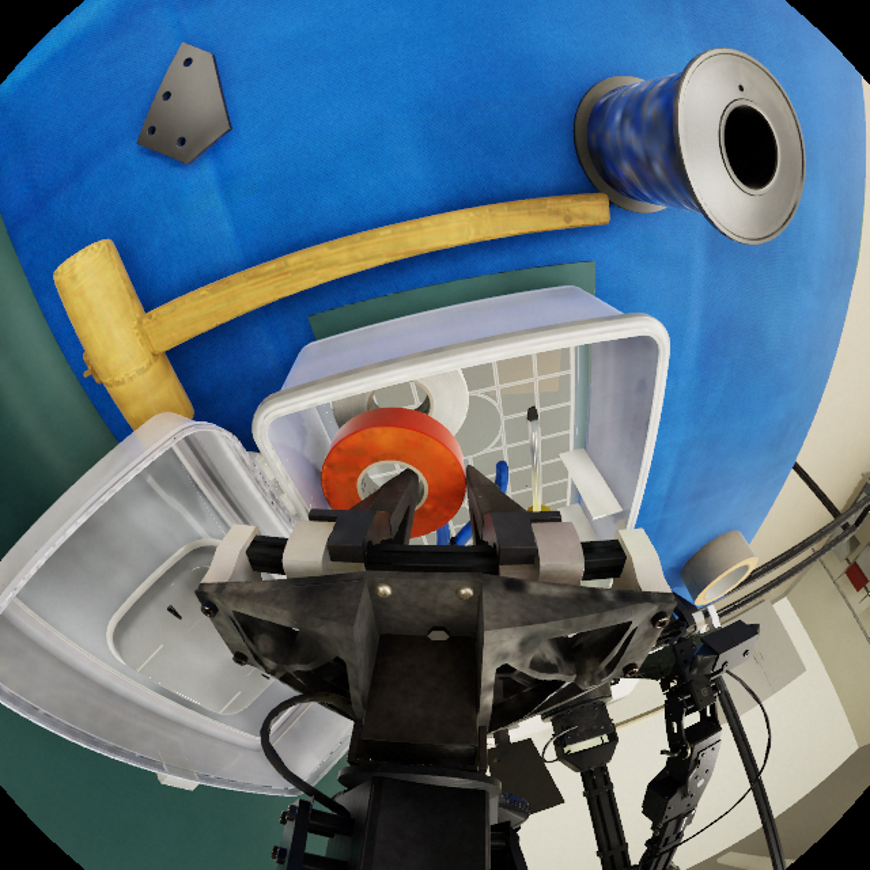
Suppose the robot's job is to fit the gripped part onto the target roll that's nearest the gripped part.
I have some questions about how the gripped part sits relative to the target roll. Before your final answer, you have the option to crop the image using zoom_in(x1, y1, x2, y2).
zoom_in(260, 250, 610, 600)
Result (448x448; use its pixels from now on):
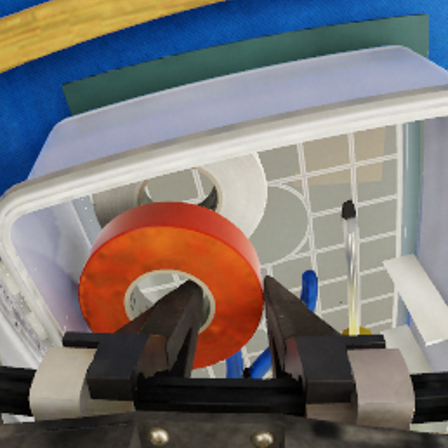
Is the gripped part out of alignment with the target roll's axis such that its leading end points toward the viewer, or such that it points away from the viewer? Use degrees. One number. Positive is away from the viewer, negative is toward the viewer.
5.3
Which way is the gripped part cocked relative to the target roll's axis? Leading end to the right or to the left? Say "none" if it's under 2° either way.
Right
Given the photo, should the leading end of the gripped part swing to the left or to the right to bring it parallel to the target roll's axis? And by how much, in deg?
Left, 6.2°
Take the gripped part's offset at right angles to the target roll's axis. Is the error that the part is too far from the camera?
Yes
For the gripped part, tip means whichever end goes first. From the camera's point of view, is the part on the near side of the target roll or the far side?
The far side.
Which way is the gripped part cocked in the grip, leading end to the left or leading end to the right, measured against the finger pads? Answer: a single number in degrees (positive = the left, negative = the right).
2.9
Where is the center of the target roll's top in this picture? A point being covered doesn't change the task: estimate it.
(180, 201)
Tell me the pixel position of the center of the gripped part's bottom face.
(173, 278)
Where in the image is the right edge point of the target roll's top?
(268, 196)
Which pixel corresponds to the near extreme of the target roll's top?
(176, 118)
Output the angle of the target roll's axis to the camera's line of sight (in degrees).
32.6°
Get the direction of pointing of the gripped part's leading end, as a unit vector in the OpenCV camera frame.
[0.00, -0.52, 0.85]
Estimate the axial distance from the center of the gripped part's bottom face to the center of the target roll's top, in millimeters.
17.7 mm
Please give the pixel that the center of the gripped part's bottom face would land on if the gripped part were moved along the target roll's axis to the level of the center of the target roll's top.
(172, 252)
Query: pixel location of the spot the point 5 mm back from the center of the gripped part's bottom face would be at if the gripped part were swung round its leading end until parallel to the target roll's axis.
(173, 286)
